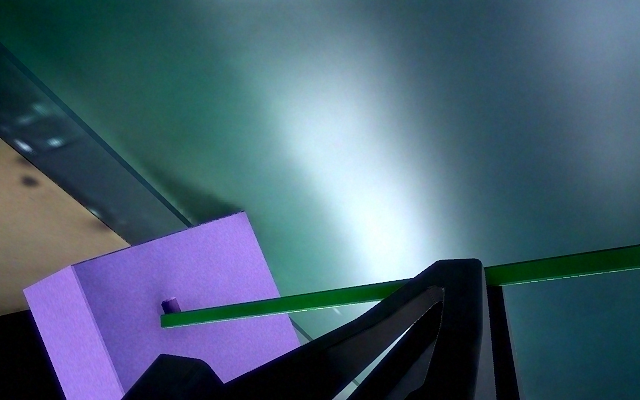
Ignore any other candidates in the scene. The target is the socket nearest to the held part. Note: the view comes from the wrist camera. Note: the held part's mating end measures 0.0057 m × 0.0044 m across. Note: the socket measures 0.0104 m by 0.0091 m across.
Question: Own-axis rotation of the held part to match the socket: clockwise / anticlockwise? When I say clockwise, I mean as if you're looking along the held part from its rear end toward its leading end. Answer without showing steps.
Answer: anticlockwise

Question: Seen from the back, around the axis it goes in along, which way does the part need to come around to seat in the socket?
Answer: Counterclockwise

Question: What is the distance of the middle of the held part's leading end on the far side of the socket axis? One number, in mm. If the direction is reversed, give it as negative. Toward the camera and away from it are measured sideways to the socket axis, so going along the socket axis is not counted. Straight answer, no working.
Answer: -8.5

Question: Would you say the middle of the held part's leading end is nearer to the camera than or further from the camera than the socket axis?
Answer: nearer

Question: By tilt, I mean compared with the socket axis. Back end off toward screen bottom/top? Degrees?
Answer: Toward screen bottom, 8°

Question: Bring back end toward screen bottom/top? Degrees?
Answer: Toward screen top, 8°

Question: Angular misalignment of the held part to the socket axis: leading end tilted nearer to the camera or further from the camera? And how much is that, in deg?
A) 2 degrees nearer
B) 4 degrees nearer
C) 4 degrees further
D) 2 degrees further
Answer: D

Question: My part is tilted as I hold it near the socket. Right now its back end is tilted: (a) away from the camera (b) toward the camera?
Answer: b
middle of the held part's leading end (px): (164, 321)
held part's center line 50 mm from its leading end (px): (251, 309)
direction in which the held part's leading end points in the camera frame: [-0.81, 0.21, 0.54]
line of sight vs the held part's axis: 39 degrees
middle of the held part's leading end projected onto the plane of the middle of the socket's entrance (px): (160, 322)
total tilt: 8 degrees
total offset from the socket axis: 9.2 mm
